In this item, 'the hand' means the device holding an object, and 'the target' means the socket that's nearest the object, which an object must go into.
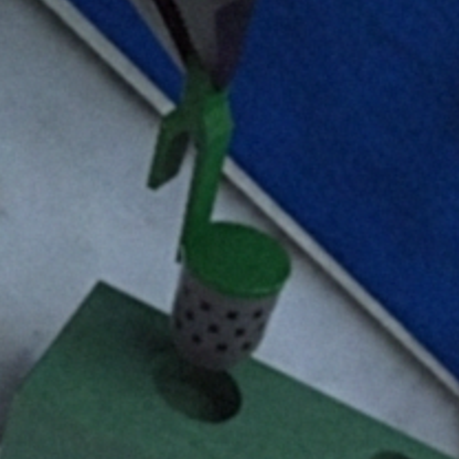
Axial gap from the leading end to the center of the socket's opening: 9.8 mm
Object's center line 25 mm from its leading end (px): (235, 262)

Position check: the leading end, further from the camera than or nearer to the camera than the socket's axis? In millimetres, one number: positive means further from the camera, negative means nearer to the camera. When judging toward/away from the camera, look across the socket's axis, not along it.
6.2

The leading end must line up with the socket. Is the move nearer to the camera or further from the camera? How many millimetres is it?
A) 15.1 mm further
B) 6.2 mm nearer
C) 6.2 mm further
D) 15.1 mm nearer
B
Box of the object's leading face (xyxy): [172, 314, 251, 372]

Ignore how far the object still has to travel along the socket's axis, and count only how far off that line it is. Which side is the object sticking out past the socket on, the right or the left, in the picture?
left
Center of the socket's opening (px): (197, 384)

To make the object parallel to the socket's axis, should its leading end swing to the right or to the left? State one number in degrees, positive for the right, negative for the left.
-9

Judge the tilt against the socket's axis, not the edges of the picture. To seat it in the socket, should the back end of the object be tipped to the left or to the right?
right

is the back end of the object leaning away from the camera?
no
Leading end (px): (211, 341)
